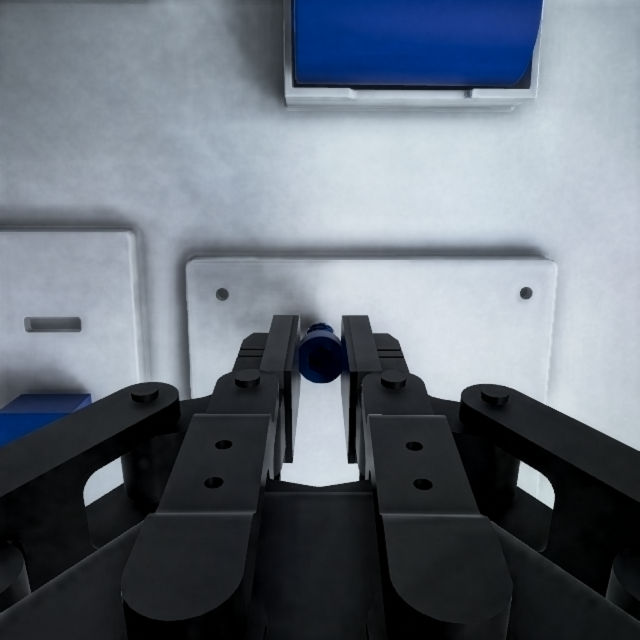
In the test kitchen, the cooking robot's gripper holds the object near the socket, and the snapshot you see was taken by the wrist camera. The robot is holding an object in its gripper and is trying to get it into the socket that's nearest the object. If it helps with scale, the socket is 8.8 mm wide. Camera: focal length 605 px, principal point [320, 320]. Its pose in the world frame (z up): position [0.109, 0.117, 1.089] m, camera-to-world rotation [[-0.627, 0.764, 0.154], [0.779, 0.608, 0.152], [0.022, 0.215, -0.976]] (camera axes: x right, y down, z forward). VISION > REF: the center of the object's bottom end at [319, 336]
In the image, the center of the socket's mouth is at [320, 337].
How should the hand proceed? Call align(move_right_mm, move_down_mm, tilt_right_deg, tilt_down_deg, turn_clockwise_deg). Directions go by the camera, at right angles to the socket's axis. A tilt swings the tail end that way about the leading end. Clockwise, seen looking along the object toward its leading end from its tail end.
align(0.1, 0.4, 1, 2, 0)
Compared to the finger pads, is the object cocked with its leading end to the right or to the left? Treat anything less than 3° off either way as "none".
none
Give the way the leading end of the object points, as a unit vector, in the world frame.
[0.01, 0.03, -1.00]
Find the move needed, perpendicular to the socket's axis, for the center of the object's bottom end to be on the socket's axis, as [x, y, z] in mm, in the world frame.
[0.3, 0.3, 0.0]
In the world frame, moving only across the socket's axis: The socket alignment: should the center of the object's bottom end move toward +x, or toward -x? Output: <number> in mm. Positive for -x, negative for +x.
-0.3
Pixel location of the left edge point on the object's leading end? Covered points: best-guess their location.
[306, 336]
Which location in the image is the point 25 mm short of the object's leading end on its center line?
[320, 357]
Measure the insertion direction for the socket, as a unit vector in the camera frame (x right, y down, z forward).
[-0.02, -0.22, 0.98]
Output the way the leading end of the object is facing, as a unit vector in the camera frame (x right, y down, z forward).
[-0.01, -0.19, 0.98]
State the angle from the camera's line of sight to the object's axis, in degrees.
12°
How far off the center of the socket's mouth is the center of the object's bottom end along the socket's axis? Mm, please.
Unclear from nearly end-on: probably 0 to 17 mm. A side view would settle it.
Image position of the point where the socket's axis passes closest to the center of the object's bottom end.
[320, 337]
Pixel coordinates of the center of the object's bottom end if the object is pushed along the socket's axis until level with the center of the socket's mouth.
[319, 335]
